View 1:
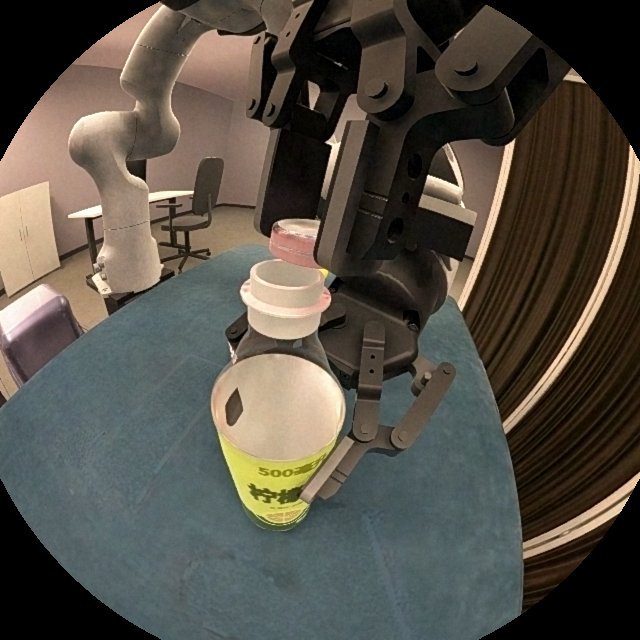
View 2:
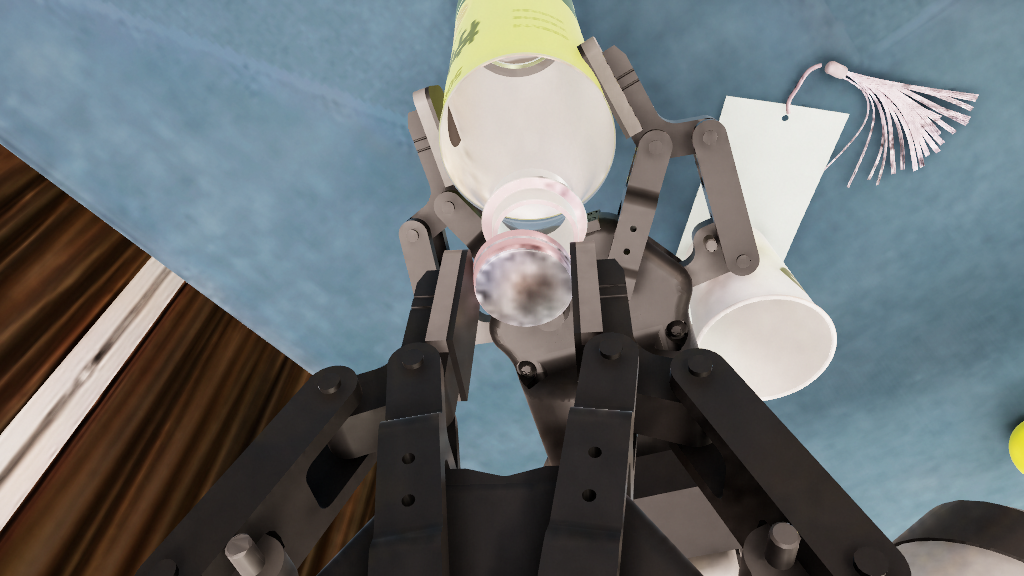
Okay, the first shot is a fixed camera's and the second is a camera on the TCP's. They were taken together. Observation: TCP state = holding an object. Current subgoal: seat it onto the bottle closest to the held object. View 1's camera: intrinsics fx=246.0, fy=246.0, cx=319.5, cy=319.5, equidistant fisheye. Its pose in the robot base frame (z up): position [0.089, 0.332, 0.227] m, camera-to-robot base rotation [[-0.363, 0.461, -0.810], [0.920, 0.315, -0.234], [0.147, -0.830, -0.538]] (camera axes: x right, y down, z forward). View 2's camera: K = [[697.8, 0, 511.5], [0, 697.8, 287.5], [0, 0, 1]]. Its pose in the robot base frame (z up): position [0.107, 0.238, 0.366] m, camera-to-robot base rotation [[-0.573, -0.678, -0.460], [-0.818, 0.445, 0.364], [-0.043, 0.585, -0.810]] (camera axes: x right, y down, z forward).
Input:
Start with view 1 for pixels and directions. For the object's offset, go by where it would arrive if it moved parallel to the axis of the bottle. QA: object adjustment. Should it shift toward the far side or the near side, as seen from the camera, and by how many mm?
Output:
Near side, 0.8 mm

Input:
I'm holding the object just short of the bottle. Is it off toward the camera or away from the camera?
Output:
It's off away from the camera.

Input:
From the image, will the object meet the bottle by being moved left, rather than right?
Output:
Yes

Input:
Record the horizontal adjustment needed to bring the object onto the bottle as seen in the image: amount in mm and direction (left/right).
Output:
7.5 mm left
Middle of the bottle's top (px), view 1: x=287, y=271
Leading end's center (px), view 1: x=313, y=252
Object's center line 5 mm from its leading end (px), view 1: x=315, y=237
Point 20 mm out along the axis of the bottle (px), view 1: x=294, y=211
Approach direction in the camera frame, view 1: [-0.15, 0.83, 0.54]
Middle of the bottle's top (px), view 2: x=535, y=237
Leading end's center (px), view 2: x=523, y=271
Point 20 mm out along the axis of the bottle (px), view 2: x=534, y=278
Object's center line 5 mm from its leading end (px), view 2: x=522, y=282
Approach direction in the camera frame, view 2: [0.04, -0.59, 0.81]
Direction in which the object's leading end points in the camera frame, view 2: [0.06, -0.59, 0.80]
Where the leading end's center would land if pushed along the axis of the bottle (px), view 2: x=523, y=257
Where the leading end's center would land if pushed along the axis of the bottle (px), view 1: x=310, y=273
